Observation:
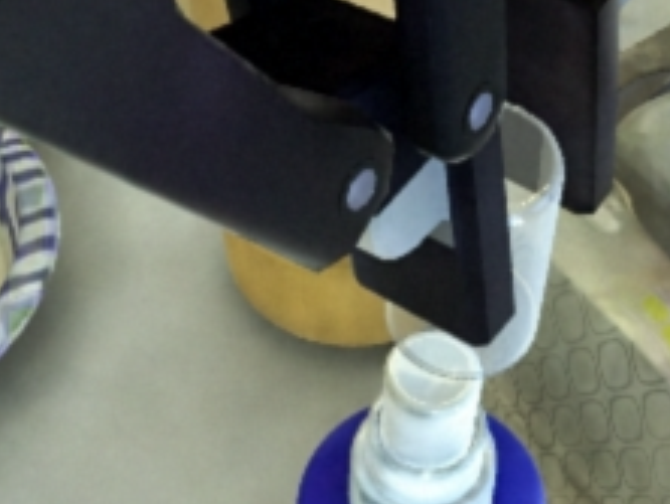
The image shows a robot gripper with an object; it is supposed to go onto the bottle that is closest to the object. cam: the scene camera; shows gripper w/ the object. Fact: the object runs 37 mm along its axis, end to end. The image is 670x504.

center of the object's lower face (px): (461, 312)
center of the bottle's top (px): (433, 370)
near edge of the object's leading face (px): (456, 380)
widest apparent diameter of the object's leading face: 153 px
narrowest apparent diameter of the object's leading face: 130 px
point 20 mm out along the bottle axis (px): (437, 301)
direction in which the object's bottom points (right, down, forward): [0.15, 0.50, 0.85]
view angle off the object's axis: 32°
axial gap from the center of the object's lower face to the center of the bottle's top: 17.9 mm
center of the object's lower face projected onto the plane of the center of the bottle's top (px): (456, 373)
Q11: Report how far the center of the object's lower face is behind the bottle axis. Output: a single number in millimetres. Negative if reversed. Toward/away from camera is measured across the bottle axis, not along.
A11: -0.2
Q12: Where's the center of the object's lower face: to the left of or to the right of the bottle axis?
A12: right
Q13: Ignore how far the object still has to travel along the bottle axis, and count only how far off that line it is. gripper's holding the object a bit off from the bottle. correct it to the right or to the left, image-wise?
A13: to the left
